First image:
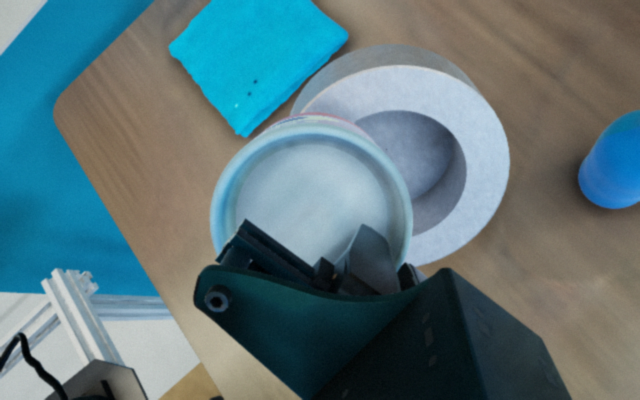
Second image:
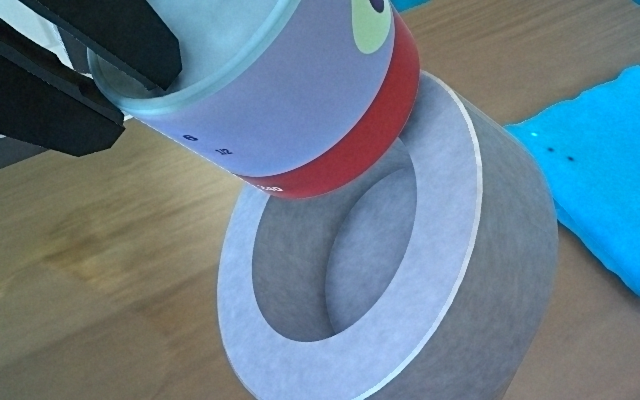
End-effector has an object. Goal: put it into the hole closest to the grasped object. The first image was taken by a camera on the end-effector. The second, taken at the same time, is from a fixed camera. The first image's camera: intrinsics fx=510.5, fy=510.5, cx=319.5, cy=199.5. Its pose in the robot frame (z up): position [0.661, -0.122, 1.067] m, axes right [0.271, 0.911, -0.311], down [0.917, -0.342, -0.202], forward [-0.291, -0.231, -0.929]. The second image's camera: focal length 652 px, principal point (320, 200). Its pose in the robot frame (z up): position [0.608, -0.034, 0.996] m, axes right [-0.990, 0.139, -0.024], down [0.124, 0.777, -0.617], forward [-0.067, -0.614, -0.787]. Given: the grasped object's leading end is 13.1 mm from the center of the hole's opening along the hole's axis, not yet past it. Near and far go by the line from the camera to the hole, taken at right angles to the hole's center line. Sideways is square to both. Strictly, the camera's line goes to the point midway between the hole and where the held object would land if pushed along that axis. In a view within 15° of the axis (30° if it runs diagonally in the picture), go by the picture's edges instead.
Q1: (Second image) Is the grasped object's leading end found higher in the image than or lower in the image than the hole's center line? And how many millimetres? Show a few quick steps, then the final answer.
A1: Leading end at (318, 97), hole at (325, 226)
Gap along the axis ≈ 13.1 mm
Pushed straight in, it lands at (349, 117)
Its miss has a component of 108.2 px toward the top of the picture
Scale that way ≈ 3.41 px/mm
Offset = 108.2 / 3.41 = 31.7 mm
Answer: higher, 31.7 mm
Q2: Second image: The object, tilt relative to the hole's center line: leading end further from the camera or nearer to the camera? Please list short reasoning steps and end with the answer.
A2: If it were straight, the object would be seen about 57° from end-on
It's seen about 44° from end-on
Its rear end leans 57 - 44 = 13° nearer to the camera, so its leading end points further from the camera
Answer: further
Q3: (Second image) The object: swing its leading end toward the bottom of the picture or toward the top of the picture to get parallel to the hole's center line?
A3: up
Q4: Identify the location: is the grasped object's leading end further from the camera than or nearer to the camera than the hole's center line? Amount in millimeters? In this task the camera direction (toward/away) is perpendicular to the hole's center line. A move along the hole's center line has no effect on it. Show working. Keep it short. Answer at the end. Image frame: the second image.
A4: The second image: leading end at (318, 97), hole at (325, 226)
The first image: leading end at (314, 186), hole at (392, 179)
Let g be the gap along the axis, d the offset away from the second image's camera, and s the offset downward in the second image
s ≈ -31.7 mm
In the second image it looks 17.2 mm out along the axis: 0.78 g + 0.62 d + 0.07 s = 17.2
In the first image it looks -33.1 mm across the axis (right is positive): -0.69 d + 0.72 s = -33.1
Solving: g = 13.1 mm, d = 14.9 mm
Answer: further, 14.9 mm
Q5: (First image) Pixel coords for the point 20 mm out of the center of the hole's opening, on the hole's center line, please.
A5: (396, 202)
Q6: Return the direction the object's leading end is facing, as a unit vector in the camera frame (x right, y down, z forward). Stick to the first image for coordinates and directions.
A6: [0.01, -0.26, 0.97]
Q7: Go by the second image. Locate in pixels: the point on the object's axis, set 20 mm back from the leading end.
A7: (280, 61)
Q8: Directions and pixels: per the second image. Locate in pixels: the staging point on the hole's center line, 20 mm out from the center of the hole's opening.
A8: (272, 202)
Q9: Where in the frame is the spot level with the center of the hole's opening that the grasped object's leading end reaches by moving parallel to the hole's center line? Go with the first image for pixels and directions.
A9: (315, 172)
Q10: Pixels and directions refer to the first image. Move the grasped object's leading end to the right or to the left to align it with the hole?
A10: right
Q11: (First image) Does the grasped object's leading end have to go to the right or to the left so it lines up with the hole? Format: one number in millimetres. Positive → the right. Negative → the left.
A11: 34.5
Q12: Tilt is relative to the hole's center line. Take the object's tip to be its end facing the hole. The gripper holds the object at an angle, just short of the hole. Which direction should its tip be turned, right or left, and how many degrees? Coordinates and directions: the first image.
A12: Right, 3 degrees
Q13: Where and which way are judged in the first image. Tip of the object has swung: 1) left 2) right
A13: 1
